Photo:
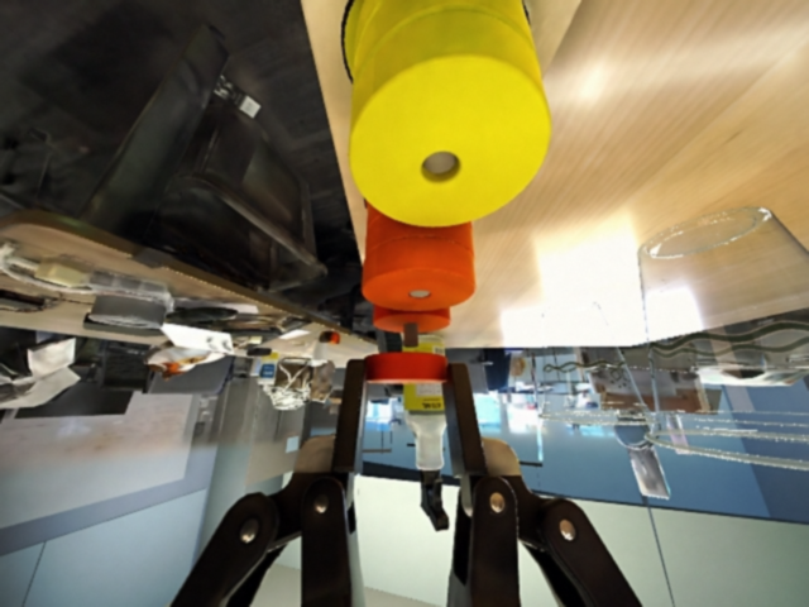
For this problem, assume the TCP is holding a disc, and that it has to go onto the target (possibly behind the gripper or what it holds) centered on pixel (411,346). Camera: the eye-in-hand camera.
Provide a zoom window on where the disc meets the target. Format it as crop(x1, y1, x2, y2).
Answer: crop(350, 290, 480, 420)
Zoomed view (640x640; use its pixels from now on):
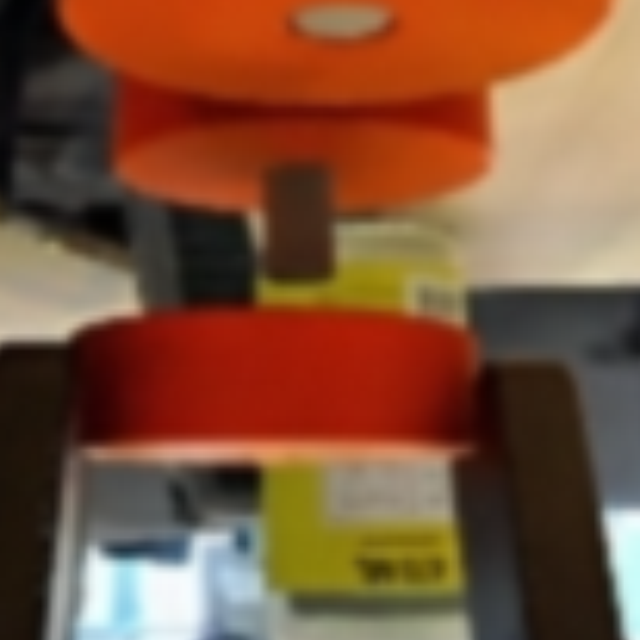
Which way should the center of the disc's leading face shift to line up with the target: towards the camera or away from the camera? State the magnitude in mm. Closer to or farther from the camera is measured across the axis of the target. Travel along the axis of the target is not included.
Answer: Hard to tell from this view: probably between 0 mm and 16 mm away. A closer look or another angle would help.
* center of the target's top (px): (299, 279)
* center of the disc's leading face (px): (272, 337)
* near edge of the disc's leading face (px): (269, 305)
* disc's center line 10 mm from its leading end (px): (272, 451)
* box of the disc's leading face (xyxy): [68, 305, 475, 361]
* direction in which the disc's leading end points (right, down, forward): [0.00, -0.94, 0.33]
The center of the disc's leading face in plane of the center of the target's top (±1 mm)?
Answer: no
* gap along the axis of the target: 6 mm
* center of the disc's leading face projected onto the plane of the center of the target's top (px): (271, 275)
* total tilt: 1 degree
